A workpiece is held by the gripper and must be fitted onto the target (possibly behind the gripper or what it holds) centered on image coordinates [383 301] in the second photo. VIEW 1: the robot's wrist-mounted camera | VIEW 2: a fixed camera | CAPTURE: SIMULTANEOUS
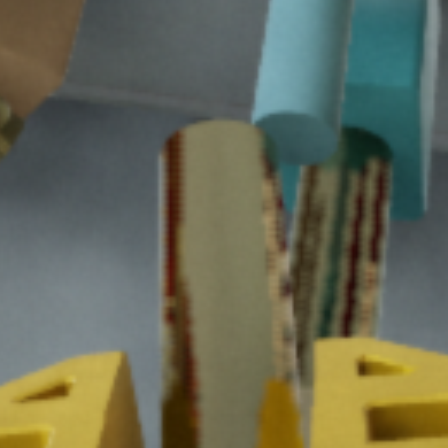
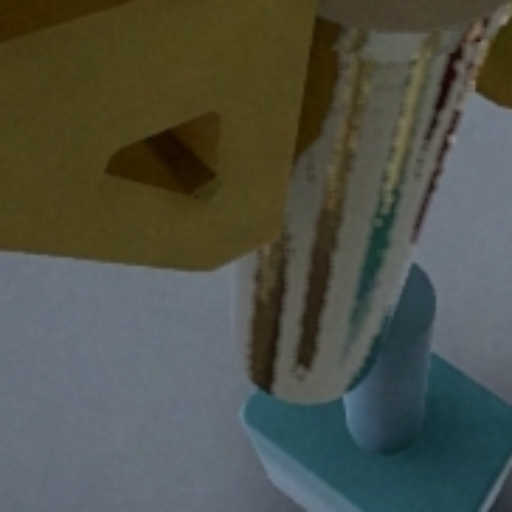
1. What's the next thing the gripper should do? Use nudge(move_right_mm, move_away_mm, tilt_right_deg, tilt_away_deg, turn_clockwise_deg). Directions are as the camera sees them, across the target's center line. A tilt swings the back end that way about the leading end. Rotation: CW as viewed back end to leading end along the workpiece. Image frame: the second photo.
nudge(6.7, 3.0, -9, -5, 0)
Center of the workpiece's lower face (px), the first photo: (219, 156)
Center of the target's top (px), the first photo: (293, 139)
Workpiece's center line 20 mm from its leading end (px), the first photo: (226, 324)
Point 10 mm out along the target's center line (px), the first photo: (282, 218)
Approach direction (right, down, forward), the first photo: [0.16, -0.71, 0.69]
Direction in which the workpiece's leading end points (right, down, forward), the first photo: [-0.01, -0.71, 0.71]
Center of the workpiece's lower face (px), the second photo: (307, 331)
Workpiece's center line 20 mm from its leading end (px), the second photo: (331, 202)
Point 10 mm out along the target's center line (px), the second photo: (383, 254)
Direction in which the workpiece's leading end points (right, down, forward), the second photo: [-0.17, 0.63, 0.75]
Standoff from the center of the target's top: 3.1 mm
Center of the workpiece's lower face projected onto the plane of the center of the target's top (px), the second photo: (310, 343)
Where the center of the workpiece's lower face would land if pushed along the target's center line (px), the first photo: (223, 132)
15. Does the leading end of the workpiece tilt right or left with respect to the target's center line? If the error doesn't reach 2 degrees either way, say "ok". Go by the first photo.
Left
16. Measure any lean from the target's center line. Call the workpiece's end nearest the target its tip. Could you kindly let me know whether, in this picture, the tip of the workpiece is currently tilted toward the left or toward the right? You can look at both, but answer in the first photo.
The tip is tilted toward the left.
